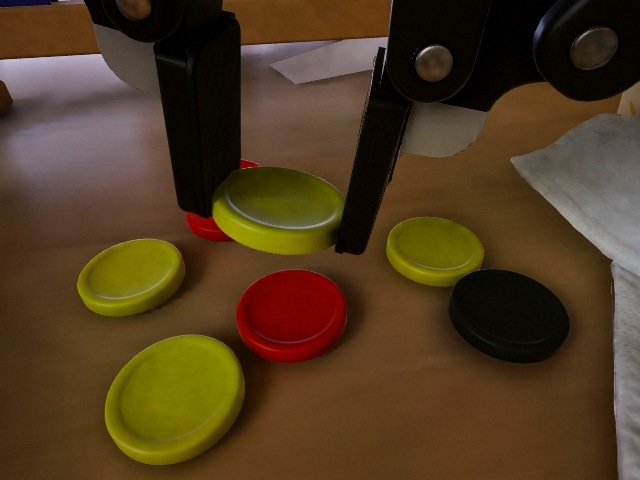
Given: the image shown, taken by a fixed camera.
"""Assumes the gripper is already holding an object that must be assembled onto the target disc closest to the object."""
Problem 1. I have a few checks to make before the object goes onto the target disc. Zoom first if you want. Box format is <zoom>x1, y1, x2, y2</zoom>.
<zoom>130, 100, 410, 380</zoom>
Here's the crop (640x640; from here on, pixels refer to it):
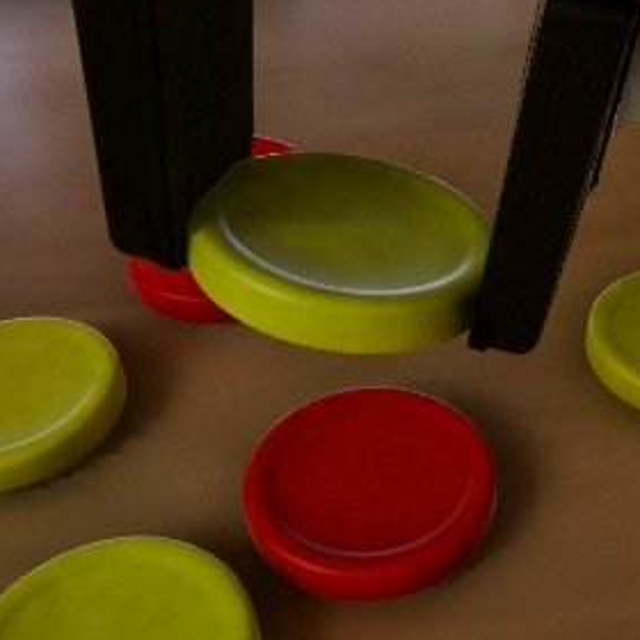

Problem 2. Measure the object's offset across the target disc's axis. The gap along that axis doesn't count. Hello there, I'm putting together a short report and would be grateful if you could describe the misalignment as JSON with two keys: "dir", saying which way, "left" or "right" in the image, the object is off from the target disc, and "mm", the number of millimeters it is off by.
{"dir": "left", "mm": 0.8}

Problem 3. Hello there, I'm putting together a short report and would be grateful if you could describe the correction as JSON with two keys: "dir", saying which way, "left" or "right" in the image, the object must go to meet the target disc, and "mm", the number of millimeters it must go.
{"dir": "right", "mm": 0.8}

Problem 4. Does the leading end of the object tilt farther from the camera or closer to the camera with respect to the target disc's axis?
closer

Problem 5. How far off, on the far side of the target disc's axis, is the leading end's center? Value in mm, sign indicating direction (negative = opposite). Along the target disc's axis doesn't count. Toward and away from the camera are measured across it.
-0.1

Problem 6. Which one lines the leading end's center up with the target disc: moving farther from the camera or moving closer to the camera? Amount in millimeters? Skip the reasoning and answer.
farther, 0.1 mm

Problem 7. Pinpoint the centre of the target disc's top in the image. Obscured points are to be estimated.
(369, 469)

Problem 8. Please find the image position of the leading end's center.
(343, 265)

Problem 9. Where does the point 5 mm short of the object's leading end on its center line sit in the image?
(350, 223)

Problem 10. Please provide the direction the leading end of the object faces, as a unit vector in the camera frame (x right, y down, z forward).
[-0.18, 0.81, 0.55]

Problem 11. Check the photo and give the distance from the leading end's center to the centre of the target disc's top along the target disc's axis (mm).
31.2 mm

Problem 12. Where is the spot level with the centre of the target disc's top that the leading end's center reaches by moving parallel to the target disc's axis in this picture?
(363, 470)

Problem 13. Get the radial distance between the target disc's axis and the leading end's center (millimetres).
0.8 mm
